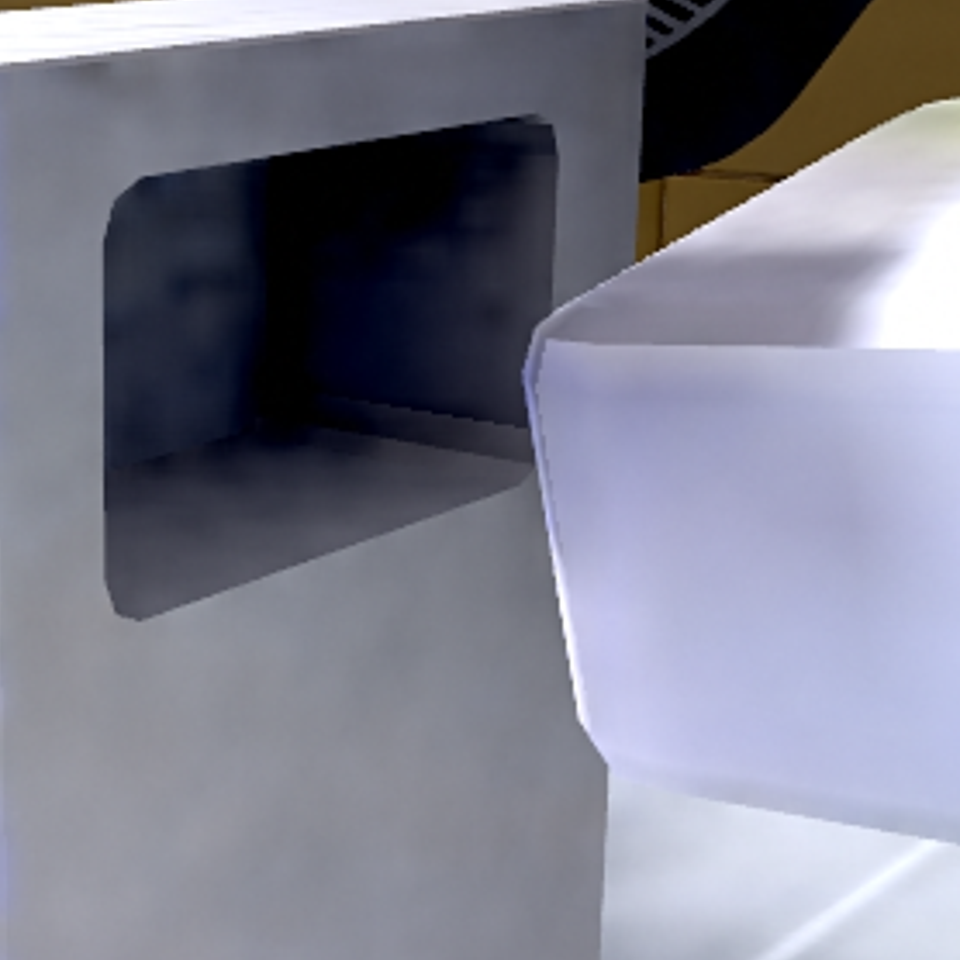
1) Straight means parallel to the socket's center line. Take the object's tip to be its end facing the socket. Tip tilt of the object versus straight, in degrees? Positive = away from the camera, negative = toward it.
+3°
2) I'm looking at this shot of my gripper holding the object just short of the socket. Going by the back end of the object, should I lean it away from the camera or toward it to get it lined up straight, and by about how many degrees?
Away from the camera, 3°
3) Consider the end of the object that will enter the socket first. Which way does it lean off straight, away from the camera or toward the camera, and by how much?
Away from the camera, 3°
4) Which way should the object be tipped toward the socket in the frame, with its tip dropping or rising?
rising
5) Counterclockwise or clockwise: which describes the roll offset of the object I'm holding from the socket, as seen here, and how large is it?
Counterclockwise, 10°.
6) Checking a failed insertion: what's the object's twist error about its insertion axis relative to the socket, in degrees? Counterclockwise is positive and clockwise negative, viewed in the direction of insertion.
10°
